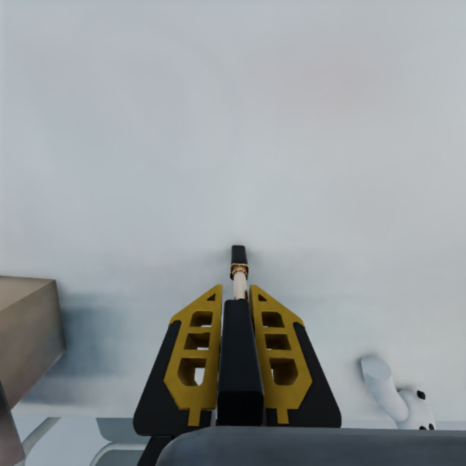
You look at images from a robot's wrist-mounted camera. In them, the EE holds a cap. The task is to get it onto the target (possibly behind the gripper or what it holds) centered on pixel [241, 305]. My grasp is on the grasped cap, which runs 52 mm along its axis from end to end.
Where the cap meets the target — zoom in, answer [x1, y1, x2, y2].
[190, 280, 290, 380]
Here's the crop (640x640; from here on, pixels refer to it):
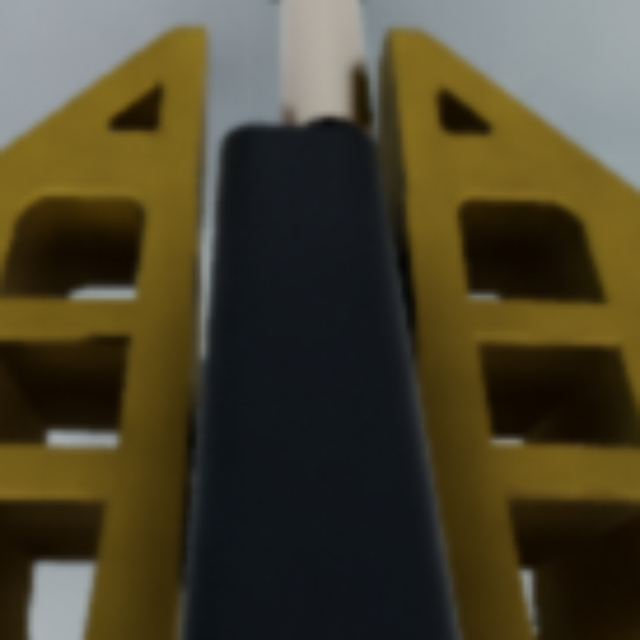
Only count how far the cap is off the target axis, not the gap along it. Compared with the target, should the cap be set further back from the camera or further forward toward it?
Further forward
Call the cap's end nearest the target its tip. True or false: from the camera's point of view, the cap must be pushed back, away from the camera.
False
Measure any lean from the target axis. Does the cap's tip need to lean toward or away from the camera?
It needs to lean toward the camera.
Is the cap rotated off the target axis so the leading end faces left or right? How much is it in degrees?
left, 1°
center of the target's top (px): [329, 158]
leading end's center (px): [297, 197]
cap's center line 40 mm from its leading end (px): [313, 600]
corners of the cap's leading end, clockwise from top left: [219, 122], [378, 126], [372, 270], [216, 267]
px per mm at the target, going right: 10.6
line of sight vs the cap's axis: 33°
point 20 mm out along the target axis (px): [340, 334]
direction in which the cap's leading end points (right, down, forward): [-0.01, -0.15, 0.99]
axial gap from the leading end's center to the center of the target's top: 1.2 mm
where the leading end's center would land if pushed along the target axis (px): [296, 188]
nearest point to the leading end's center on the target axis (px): [329, 167]
